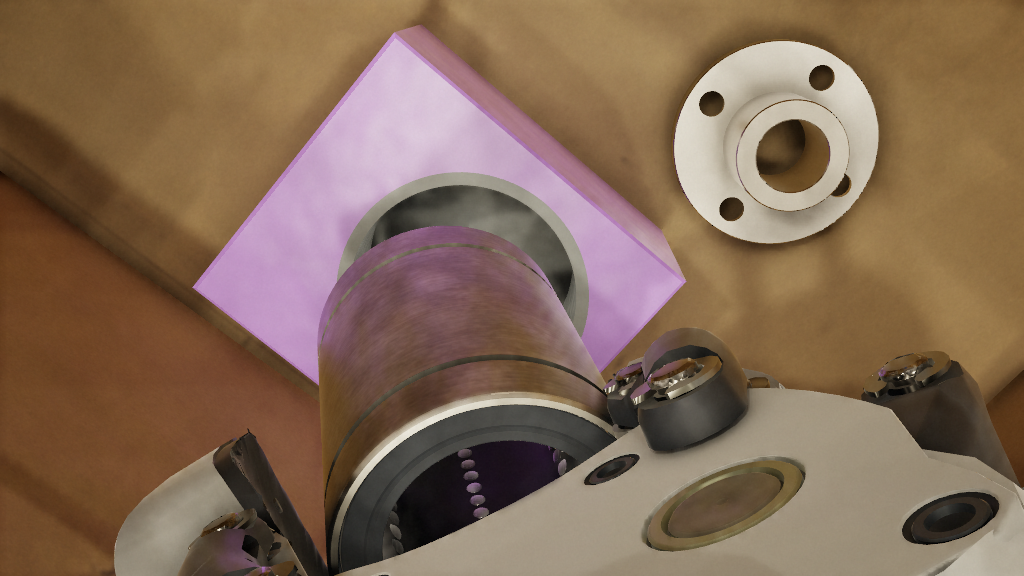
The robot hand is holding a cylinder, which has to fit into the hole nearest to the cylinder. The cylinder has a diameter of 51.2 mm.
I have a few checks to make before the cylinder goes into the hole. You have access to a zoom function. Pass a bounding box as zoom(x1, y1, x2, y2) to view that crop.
zoom(200, 116, 660, 576)
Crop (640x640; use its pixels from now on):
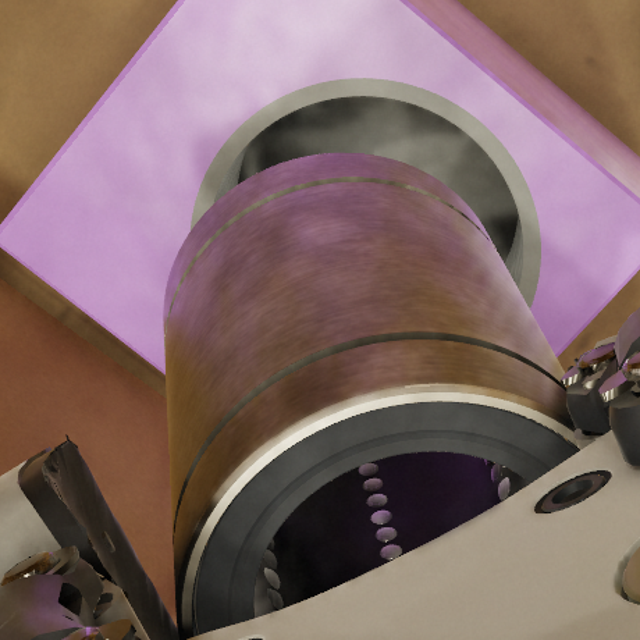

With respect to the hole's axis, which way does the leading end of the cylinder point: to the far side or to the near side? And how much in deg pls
near side, 4°

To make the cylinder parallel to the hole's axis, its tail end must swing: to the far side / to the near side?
near side

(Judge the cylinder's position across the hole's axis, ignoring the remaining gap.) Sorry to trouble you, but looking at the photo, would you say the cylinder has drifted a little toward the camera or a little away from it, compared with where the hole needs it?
away

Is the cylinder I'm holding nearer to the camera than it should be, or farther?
It's farther than it should be.

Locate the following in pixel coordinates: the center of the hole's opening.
[364, 252]

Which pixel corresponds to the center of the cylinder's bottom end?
[335, 310]

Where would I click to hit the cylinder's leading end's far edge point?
[293, 455]

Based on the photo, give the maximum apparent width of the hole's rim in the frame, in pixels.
317 px

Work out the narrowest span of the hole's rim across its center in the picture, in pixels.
301 px

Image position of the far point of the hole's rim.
[325, 394]

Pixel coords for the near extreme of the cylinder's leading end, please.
[382, 154]

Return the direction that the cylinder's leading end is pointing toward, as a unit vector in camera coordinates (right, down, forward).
[-0.19, -0.40, 0.90]

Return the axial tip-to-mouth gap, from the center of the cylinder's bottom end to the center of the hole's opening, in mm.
29.5 mm

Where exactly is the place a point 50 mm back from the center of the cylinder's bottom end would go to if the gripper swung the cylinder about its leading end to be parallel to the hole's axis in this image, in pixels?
[296, 446]
